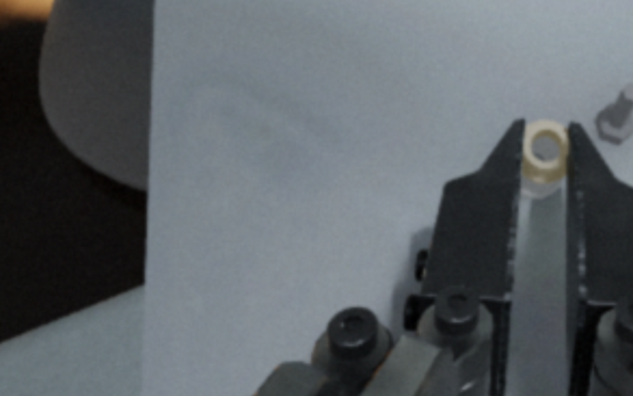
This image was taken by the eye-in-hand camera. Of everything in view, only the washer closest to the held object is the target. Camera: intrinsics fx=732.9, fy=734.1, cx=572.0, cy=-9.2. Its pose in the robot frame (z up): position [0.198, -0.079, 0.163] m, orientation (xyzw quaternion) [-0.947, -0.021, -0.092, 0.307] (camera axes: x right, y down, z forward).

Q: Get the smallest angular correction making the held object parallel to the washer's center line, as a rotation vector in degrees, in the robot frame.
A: [-14, 6, 0]
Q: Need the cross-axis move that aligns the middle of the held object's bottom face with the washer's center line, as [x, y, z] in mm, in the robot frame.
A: [-1.5, 0.3, 0.0]
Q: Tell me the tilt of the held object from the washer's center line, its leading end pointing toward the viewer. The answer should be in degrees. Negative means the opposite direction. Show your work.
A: If it were straight, the held object would be seen about 25° from end-on
It's seen about 9° from end-on
Its top leans 25 - 9 = 16° toward the viewer, so its leading end points away from the viewer
So: -16
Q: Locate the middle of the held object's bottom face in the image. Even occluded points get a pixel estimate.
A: (544, 152)
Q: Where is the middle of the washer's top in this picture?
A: (533, 162)
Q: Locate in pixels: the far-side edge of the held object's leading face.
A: (555, 123)
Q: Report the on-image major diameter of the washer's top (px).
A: 68 px
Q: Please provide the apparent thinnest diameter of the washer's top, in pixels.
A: 64 px
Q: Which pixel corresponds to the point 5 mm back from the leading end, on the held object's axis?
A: (545, 148)
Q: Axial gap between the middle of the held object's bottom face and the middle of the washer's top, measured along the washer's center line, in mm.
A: 7.0 mm
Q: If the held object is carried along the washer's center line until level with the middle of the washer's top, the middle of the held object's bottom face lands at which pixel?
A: (539, 164)
